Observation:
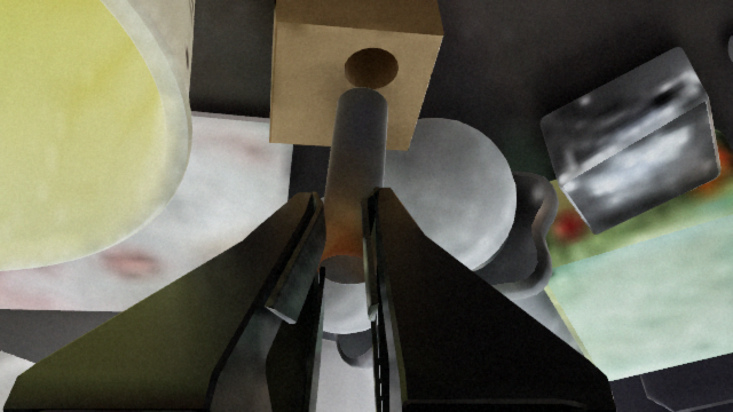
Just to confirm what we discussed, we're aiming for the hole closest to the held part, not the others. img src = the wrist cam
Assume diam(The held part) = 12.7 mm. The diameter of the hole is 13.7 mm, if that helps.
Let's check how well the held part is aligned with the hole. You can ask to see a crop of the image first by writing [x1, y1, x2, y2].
[230, 20, 480, 270]
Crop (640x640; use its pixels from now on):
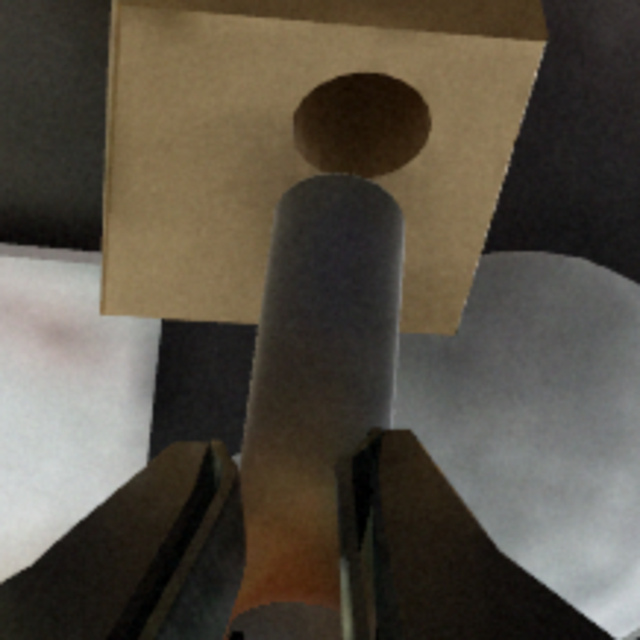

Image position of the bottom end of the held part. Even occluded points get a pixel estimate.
(339, 218)

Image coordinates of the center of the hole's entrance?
(361, 127)

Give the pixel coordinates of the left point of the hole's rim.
(291, 134)

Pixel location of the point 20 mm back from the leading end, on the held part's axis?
(323, 375)

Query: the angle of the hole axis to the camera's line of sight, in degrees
41.8 deg

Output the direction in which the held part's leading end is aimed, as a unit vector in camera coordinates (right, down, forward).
[0.07, -0.80, 0.60]

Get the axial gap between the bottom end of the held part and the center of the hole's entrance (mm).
10 mm

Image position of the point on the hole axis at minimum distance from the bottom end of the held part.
(368, 195)

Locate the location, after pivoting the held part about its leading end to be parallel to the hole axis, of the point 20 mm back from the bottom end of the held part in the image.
(352, 376)

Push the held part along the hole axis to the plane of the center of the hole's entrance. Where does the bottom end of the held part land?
(333, 151)

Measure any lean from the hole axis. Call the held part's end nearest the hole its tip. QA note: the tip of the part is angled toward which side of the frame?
Right

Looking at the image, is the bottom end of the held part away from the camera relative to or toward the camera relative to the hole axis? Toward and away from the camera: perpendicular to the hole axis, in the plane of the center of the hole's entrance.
Away

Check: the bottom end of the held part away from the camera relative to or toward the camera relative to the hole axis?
Away

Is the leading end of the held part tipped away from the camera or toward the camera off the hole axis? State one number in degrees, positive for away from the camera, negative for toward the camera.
+1.2
